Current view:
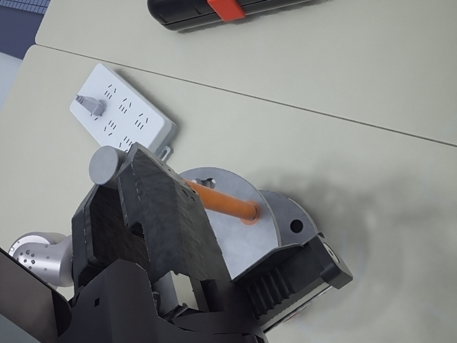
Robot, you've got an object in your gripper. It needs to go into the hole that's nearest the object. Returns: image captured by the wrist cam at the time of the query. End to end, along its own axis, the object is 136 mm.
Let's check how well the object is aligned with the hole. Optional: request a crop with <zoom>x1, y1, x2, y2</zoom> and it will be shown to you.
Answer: <zoom>190, 170, 290, 270</zoom>
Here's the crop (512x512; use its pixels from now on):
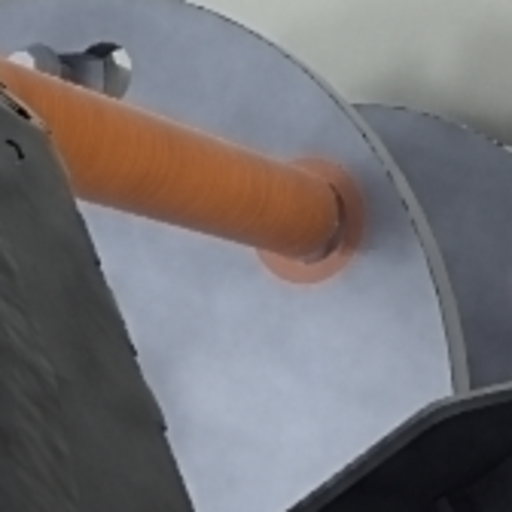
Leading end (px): (309,217)
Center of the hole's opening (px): (306,220)
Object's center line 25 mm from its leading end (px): (225,190)
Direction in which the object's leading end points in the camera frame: [0.48, 0.23, 0.85]
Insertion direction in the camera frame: [0.48, 0.22, 0.85]
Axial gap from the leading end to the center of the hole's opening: 4.7 mm
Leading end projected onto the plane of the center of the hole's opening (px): (324,221)
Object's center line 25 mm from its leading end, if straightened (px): (224,192)
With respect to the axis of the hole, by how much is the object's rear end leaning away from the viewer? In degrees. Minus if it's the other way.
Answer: -0.1
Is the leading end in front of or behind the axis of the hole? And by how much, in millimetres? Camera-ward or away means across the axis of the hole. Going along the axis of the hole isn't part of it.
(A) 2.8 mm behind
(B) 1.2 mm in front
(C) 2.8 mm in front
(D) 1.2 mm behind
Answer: C
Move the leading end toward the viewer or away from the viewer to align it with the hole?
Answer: Away
